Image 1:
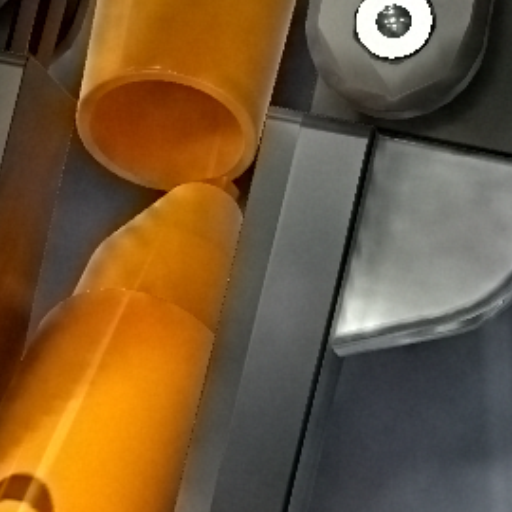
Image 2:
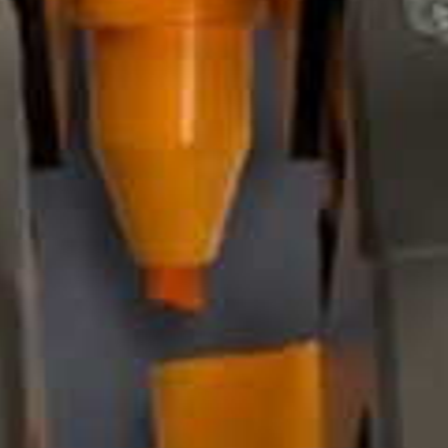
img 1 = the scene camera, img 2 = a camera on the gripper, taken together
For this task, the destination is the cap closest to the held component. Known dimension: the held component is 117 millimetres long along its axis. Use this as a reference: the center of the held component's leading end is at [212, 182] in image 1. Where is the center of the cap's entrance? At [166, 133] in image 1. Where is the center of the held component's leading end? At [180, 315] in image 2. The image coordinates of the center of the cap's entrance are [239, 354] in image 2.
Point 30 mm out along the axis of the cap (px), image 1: [104, 413]
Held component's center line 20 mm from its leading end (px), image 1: [150, 326]
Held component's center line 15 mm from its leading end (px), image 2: [176, 149]
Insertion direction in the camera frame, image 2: [0.14, 0.98, -0.10]
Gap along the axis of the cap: 4 mm
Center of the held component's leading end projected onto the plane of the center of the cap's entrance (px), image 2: [186, 361]
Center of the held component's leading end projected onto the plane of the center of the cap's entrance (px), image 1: [220, 146]
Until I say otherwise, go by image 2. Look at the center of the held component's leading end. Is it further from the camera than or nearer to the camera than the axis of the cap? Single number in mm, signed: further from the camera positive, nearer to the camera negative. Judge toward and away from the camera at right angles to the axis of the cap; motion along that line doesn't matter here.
1
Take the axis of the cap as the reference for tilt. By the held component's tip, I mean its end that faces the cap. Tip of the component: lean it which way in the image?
Right
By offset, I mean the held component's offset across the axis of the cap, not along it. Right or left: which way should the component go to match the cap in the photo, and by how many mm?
Right, 5 mm
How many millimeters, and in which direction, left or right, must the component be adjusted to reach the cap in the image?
5 mm, right
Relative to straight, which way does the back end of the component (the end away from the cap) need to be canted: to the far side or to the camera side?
Far side
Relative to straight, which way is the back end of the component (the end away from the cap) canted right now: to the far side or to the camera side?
Camera side
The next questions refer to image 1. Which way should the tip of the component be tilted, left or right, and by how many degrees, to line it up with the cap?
Left, 8 degrees
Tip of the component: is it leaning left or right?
Right.
